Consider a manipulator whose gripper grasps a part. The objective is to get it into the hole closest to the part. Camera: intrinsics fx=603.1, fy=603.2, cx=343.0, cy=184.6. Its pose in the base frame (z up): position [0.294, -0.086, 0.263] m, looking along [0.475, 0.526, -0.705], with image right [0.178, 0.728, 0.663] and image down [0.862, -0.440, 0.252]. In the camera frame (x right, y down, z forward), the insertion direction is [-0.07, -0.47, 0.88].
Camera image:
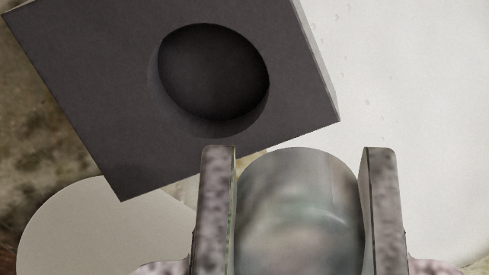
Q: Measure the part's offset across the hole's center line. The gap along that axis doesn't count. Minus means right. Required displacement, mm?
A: 27 mm

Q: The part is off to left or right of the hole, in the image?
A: Right

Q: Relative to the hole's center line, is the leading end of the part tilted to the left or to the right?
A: Left

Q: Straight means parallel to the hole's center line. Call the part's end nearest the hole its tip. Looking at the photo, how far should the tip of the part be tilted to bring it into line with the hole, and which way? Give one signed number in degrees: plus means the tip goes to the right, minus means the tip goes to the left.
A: 2°

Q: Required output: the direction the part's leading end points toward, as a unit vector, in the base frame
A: [-0.15, 0.63, -0.76]

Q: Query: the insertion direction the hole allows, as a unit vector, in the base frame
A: [0.00, 0.62, -0.78]

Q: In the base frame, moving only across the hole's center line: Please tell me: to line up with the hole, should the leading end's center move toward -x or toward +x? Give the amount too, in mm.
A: -x, 22 mm

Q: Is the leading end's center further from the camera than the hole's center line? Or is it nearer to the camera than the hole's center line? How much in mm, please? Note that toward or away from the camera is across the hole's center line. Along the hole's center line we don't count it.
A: Further, 13 mm

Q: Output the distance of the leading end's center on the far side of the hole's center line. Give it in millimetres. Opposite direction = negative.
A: +13

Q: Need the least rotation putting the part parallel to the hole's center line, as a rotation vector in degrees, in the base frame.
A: [-1, -7, -5]

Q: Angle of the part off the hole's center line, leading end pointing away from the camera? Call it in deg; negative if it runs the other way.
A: -8

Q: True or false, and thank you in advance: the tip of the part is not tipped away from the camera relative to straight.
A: True

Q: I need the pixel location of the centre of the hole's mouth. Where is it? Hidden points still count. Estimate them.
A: [208, 83]

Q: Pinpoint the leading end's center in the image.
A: [297, 199]

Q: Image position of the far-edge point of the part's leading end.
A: [286, 245]

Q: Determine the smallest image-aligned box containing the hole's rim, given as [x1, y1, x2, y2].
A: [147, 23, 269, 138]

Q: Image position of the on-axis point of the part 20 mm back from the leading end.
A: [298, 256]

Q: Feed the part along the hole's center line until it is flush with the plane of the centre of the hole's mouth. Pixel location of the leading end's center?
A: [297, 142]

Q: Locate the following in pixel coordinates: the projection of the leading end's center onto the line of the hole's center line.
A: [189, 132]

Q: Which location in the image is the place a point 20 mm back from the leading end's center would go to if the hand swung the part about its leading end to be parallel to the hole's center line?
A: [297, 245]
